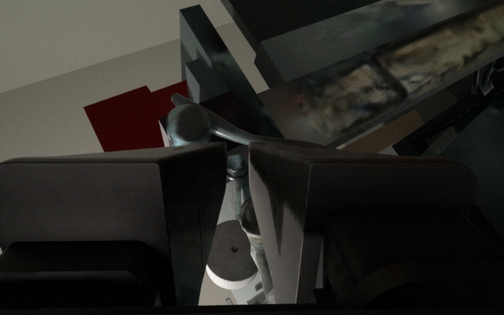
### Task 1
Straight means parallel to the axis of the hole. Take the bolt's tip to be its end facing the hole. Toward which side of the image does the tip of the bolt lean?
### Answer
Right

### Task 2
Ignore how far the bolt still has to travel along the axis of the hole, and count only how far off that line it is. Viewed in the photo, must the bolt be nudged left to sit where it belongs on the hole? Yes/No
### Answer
No

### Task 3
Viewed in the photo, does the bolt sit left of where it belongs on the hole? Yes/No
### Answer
Yes
